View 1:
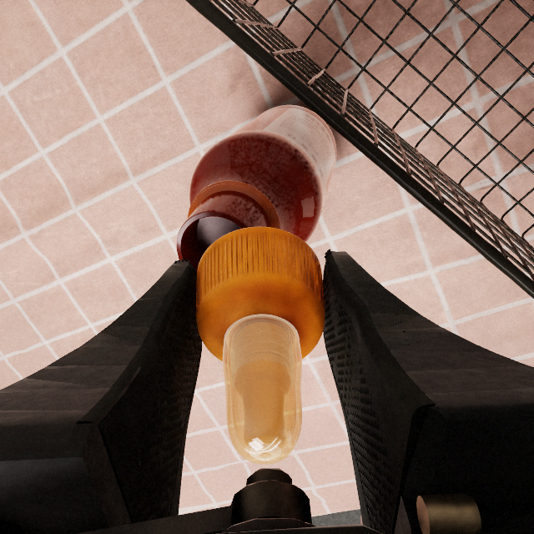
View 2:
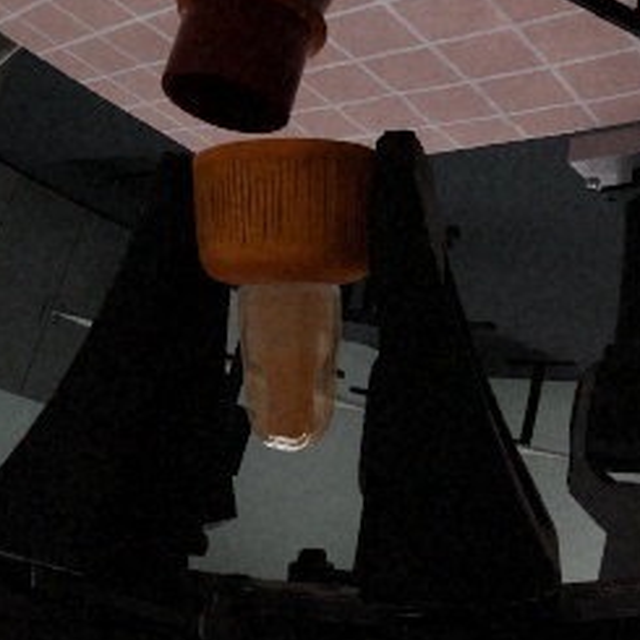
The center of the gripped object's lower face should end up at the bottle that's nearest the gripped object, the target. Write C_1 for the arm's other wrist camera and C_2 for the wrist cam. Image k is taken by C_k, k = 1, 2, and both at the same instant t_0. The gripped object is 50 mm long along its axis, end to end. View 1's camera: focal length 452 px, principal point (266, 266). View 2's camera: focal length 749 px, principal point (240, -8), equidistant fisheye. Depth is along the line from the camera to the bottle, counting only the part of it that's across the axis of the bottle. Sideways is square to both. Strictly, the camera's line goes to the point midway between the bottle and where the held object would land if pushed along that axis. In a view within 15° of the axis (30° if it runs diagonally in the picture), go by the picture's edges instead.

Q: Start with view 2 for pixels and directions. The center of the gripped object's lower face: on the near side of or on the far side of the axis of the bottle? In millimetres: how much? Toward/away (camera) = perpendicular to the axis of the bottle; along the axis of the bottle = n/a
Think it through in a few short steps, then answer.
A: View 2: leading end at (287, 160), bottle at (223, 104)
View 1: leading end at (259, 277), bottle at (216, 252)
Let g be the gap along the axis, d the offset away from view 2's camera, and s the offset to the right in view 2
s ≈ 13.7 mm
In view 2 it looks 5.8 mm out along the axis: 0.92 g + 0.39 d - 0.02 s = 5.8
In view 1 it looks -1.0 mm out along the axis: 0.5 g + 0.85 d - 0.14 s = -1.0
Solving: g = 8.2 mm, d = -3.7 mm
=> Near side, 3.7 mm
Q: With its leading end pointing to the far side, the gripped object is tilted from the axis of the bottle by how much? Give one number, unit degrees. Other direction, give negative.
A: -6
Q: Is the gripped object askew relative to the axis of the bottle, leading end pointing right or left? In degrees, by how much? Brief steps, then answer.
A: Leading end at (287, 160)
30 mm back along its center line: (287, 335)
If it were straight, that would be at (237, 326)
The difference has a component of 51.8 px right
At about 6.17 px/mm, that's 51.8 / 6.17 = 8.4 mm
Its back end leans asin(8.4 / 30) = 16° that way, so its leading end points left
=> Left, 16 deg
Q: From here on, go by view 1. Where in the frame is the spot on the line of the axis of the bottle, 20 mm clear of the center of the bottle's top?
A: (193, 285)
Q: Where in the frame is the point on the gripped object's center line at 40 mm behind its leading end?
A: (261, 409)
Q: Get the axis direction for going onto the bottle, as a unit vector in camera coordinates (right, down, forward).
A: [0.19, -0.44, 0.88]
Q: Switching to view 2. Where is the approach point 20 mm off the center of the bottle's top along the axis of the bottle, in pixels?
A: (189, 205)
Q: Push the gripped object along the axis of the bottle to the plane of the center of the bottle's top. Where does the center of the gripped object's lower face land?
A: (299, 118)
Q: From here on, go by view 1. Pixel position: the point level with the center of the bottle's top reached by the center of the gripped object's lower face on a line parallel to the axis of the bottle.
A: (265, 263)
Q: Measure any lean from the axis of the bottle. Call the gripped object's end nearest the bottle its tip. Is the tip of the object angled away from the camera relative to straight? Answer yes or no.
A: no
